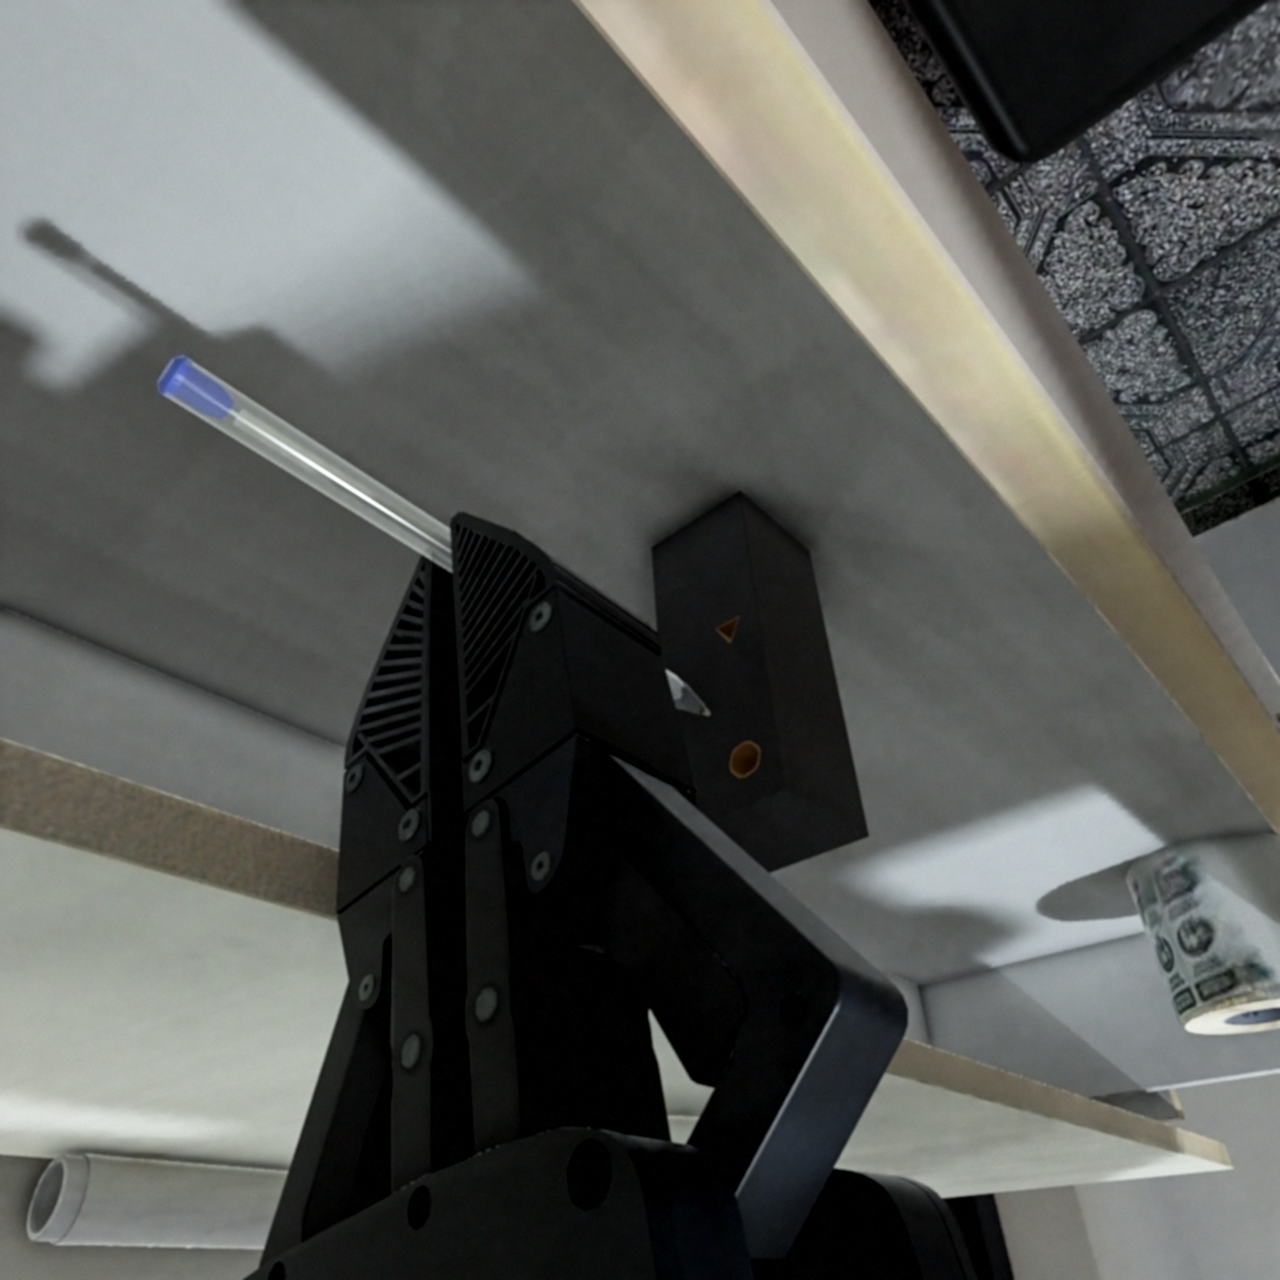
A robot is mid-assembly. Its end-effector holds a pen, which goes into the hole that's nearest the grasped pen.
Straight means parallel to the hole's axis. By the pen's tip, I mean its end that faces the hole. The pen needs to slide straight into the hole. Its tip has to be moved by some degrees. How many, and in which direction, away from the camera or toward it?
2 degrees, away from the camera.
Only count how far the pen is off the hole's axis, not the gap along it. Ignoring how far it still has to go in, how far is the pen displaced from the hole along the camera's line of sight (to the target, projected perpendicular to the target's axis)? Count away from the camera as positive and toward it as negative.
+6 mm
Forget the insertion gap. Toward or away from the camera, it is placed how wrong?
Too far away from the camera
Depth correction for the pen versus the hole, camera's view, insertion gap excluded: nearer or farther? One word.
nearer
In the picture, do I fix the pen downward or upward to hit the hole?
Fix it downward in the picture.
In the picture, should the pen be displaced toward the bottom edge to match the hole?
Yes
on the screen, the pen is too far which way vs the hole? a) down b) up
b
